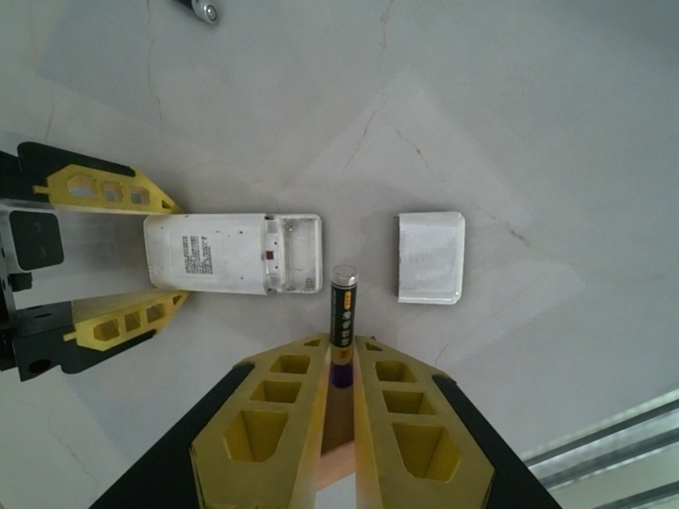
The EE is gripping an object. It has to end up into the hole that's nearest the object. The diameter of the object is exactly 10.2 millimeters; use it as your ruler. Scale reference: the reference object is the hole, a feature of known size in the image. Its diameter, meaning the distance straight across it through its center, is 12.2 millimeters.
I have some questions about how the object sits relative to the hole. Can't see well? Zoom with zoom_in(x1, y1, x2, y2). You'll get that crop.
zoom_in(290, 270, 460, 440)
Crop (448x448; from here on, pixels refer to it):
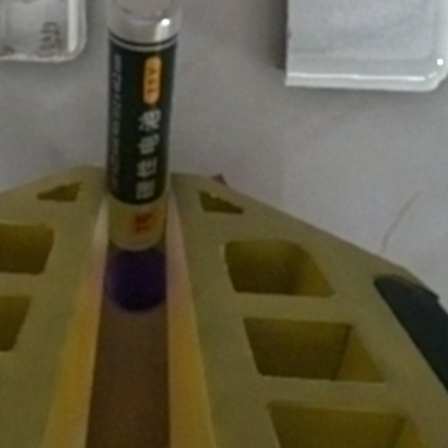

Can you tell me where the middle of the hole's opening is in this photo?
(138,277)

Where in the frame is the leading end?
(134,230)

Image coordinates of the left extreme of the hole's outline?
(106,282)

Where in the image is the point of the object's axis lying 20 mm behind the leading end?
(138,139)

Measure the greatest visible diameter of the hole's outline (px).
65

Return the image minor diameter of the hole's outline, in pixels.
63

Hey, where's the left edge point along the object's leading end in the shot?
(105,231)

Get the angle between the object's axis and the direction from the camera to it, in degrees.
39

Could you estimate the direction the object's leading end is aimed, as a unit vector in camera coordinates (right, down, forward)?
[-0.03, 0.92, 0.40]

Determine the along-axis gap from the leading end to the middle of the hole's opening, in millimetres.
16.3

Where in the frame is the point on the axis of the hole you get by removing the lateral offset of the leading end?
(131,221)

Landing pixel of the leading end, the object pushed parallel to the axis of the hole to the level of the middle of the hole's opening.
(140,286)

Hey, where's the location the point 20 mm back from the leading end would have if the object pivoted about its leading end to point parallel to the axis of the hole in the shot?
(124,146)

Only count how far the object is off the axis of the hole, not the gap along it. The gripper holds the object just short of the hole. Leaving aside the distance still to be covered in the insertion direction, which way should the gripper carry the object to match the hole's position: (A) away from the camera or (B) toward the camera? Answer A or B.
A

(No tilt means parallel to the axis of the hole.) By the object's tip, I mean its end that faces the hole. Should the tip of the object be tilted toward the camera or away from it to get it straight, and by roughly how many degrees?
Away from the camera, 4°

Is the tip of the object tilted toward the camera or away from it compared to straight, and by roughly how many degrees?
Toward the camera, 4°

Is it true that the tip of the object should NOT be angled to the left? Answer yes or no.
yes

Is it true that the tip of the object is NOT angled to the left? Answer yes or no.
no

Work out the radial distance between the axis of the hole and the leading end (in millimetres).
1.8
